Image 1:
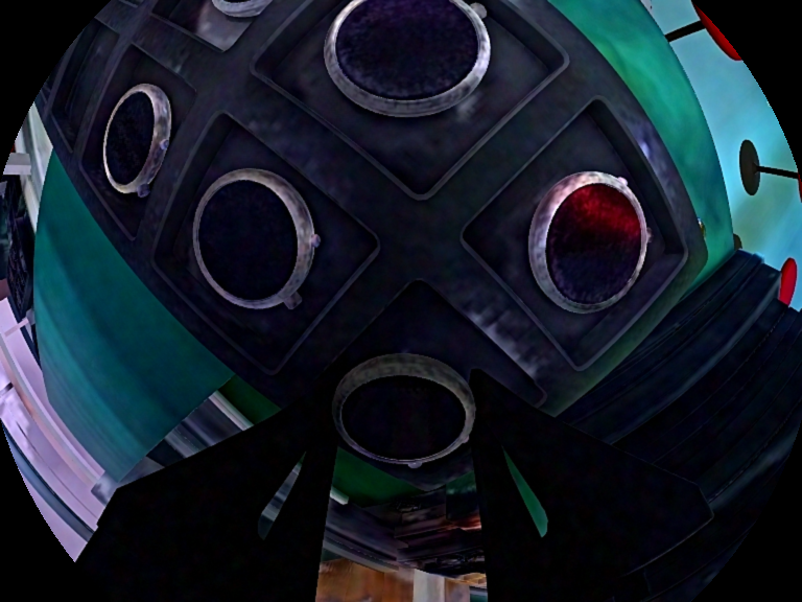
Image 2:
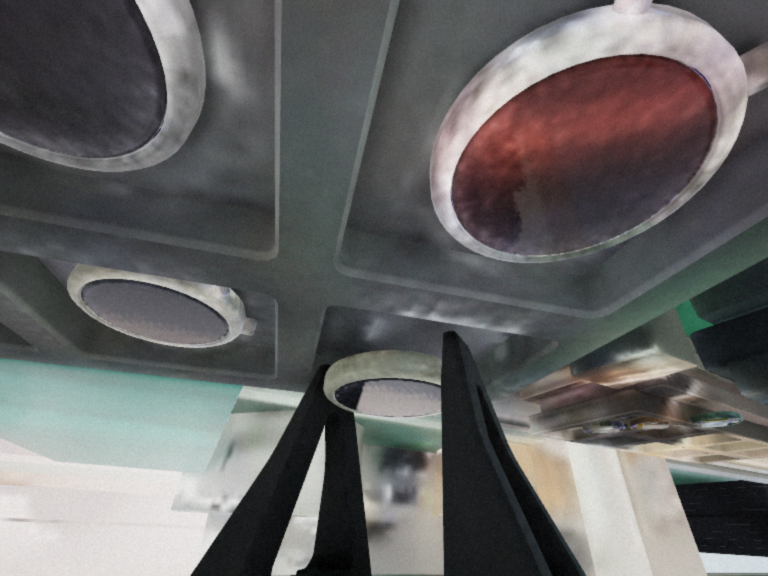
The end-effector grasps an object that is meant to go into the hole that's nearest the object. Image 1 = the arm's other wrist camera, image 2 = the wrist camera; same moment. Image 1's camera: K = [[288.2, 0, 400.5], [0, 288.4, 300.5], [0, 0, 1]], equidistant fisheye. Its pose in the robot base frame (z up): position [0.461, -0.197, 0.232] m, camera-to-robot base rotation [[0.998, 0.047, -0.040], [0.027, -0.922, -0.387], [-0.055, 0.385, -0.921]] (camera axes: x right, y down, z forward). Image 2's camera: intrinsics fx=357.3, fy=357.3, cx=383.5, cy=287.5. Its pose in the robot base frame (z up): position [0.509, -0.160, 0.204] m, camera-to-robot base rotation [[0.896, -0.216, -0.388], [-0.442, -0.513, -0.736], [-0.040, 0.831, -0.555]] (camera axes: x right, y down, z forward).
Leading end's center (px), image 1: [403, 407]
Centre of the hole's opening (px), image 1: [425, 403]
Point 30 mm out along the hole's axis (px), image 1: [426, 479]
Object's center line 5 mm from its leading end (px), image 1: [403, 418]
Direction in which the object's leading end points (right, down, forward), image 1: [0.04, -0.37, 0.93]
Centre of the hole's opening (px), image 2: [414, 366]
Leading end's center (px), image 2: [394, 375]
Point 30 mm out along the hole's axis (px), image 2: [415, 468]
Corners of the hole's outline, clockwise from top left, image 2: [325, 303], [563, 342], [466, 402], [306, 383]
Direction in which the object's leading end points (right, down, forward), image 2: [0.03, -0.82, 0.57]
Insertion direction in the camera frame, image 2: [0.04, -0.83, 0.56]
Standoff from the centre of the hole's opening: 2.1 mm
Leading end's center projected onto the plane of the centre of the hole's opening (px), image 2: [394, 369]
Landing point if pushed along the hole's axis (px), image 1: [404, 403]

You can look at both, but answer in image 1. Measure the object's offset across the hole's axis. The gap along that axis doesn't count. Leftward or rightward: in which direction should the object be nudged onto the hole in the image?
Rightward

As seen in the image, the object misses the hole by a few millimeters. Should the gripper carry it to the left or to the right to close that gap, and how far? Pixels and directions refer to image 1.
To the right, 7.1 mm

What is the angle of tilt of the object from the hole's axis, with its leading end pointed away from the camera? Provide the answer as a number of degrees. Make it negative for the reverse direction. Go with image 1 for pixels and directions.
1

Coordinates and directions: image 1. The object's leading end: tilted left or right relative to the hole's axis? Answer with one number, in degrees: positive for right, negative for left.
-1

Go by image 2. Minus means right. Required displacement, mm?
-6.4 mm
